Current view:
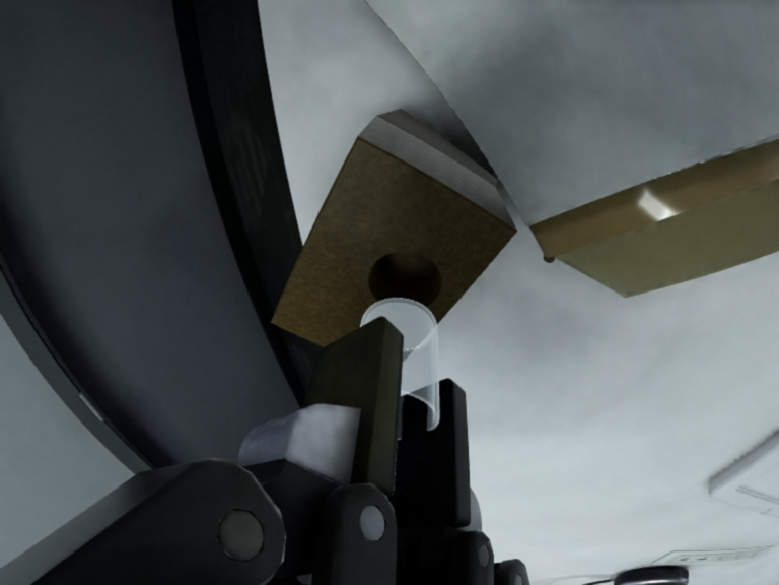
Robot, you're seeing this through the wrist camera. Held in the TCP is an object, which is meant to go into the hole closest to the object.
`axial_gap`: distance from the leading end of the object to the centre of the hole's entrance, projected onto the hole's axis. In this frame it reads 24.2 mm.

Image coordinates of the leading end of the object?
(399, 325)
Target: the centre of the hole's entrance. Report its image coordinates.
(404, 283)
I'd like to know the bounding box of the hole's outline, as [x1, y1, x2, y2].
[368, 251, 441, 311]
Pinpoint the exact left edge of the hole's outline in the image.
(368, 279)
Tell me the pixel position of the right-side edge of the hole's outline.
(441, 286)
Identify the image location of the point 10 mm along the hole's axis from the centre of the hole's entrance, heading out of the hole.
(403, 301)
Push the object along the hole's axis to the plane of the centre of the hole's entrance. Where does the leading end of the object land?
(404, 278)
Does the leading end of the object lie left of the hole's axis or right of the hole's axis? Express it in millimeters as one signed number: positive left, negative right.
0.5
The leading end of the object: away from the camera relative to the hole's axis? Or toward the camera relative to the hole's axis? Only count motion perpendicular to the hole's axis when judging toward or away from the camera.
Toward
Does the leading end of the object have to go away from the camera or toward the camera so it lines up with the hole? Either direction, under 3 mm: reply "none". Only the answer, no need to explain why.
none
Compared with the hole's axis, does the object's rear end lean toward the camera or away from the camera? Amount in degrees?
Away, 1 degree
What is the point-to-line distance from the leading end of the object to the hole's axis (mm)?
2.2 mm
